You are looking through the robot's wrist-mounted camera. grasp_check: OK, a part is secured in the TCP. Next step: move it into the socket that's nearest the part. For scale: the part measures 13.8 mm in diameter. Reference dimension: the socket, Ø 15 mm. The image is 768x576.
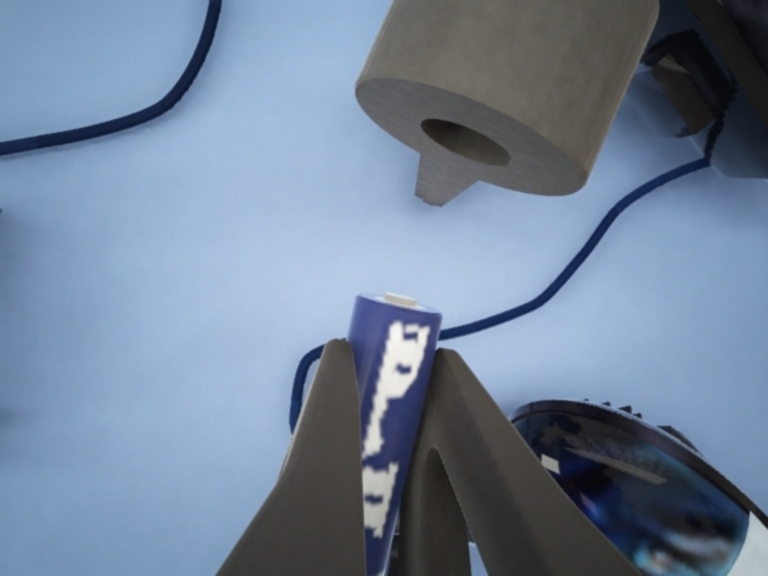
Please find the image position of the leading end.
[401, 296]
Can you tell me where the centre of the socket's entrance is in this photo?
[465, 143]
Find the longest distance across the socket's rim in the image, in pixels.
99 px
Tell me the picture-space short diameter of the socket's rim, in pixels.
29 px
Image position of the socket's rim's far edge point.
[460, 155]
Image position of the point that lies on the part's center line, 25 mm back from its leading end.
[366, 450]
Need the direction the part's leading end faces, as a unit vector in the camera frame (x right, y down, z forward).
[0.21, -0.97, -0.08]
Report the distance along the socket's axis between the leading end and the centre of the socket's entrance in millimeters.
26 mm
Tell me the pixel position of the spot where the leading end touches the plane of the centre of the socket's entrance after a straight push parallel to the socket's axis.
[467, 146]
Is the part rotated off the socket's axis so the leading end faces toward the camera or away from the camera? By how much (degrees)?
toward, 6°
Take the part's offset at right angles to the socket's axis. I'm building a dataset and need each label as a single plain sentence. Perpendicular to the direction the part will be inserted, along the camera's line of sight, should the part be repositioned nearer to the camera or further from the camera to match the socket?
It should be repositioned nearer to the camera.
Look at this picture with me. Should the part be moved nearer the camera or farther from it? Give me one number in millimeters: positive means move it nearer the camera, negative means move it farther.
+1 mm
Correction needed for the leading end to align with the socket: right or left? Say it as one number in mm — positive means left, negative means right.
0
